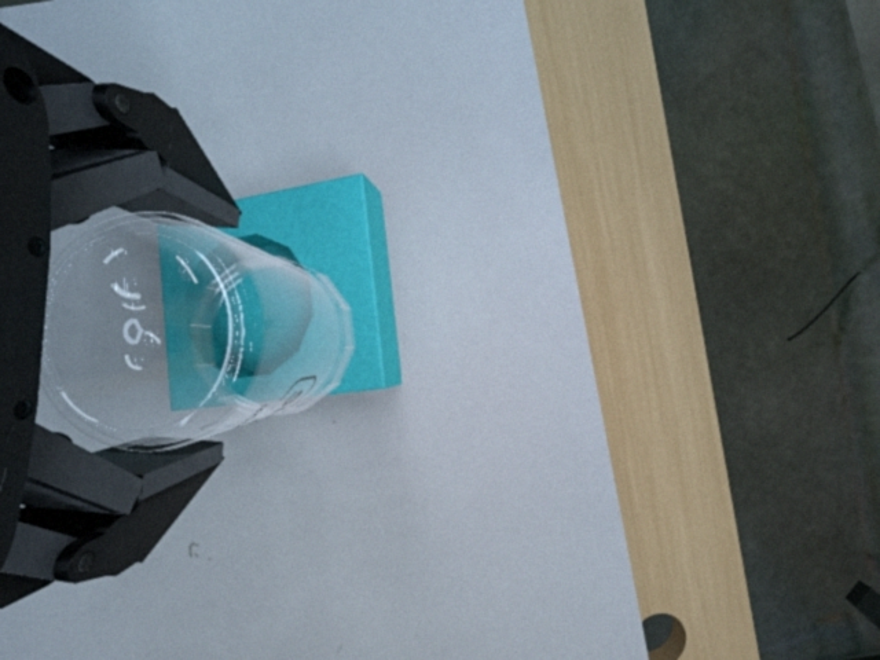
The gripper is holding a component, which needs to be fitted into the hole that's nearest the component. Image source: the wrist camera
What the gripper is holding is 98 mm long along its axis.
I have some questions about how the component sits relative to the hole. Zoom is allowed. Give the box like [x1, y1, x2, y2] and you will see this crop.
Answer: [0, 110, 500, 610]
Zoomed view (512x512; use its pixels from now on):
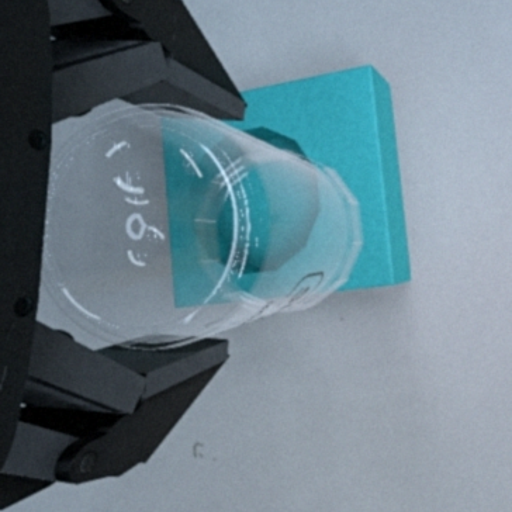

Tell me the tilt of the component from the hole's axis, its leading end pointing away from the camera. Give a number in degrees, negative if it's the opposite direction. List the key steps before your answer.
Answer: If it were straight, the component would be seen about 31° from end-on
It's seen about 24° from end-on
Its back end leans 31 - 24 = 7° nearer to the camera, so its leading end points further from the camera
Final answer: 7

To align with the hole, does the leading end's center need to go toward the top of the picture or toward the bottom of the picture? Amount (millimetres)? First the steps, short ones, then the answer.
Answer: Leading end at x=287, y=232, hole at x=252, y=200
Gap along the axis ≈ 5.9 mm
Pushed straight in, it lands at x=294, y=232
Its miss has a component of 27.5 px toward the bottom of the picture
Scale that way ≈ 1.95 px/mm
Offset = 27.5 / 1.95 = 14.1 mm
Final answer: up, 14.1 mm

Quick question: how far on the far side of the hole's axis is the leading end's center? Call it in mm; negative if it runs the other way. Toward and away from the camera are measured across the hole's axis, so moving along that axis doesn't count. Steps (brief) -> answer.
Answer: Leading end at x=287, y=232, hole at x=252, y=200
Gap along the axis ≈ 5.9 mm
Pushed straight in, it lands at x=294, y=232
Its miss has a component of 45.5 px nearer to the camera
Scale that way ≈ 1.75 px/mm
Offset = 45.5 / 1.75 = 26.0 mm
Final answer: -26.0
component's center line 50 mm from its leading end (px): x=232, y=229
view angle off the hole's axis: 36°
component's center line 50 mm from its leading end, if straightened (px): x=216, y=228
